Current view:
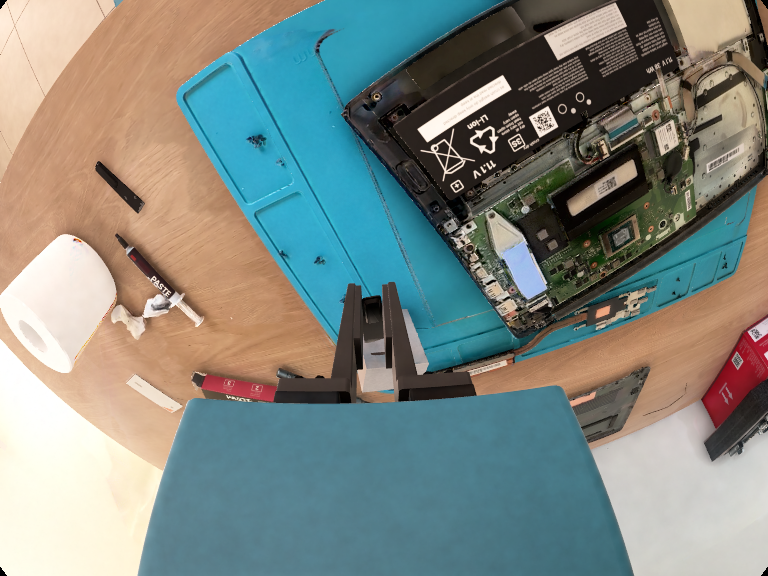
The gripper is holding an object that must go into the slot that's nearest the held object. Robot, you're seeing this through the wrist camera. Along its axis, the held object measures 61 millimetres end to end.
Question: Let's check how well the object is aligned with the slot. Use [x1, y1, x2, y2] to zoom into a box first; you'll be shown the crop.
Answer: [310, 280, 420, 390]
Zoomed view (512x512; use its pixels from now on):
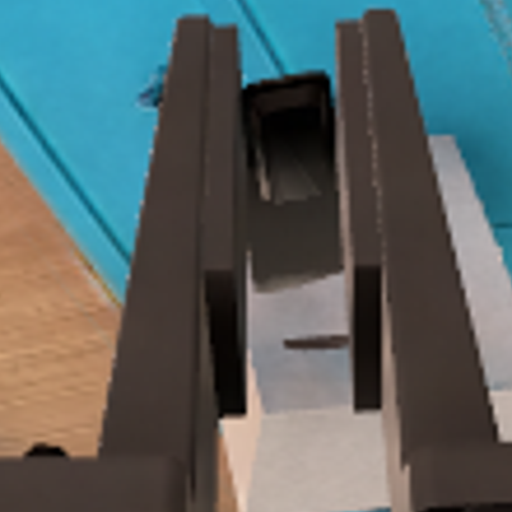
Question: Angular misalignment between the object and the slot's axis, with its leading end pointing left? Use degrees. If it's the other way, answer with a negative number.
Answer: -5
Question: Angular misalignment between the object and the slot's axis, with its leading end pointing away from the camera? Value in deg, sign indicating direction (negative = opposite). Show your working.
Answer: Leading end at (302, 283)
50 mm back along its center line: (291, 128)
If it were straight, that would be at (352, 18)
The difference has a component of 96.6 px closer to the camera
At about 5.27 px/mm, that's 96.6 / 5.27 = 18.3 mm
Its back end leans asin(18.3 / 50) = 21° that way, so its leading end points farther from the camera
=> 21
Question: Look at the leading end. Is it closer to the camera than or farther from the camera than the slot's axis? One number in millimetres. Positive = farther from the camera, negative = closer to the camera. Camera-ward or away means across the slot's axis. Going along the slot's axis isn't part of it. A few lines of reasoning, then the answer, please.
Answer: Leading end at (302, 283), slot at (334, 342)
Gap along the axis ≈ 13.6 mm
Pushed straight in, it lands at (291, 341)
Its miss has a component of 7.7 px closer to the camera
Scale that way ≈ 4.94 px/mm
Offset = 7.7 / 4.94 = 1.6 mm
=> -1.6
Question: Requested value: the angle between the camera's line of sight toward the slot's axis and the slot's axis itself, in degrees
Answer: 40
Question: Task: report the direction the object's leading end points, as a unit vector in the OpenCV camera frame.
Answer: [0.00, 0.51, 0.86]
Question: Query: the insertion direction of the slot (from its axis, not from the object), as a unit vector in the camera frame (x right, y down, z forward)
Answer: [-0.14, 0.77, 0.62]
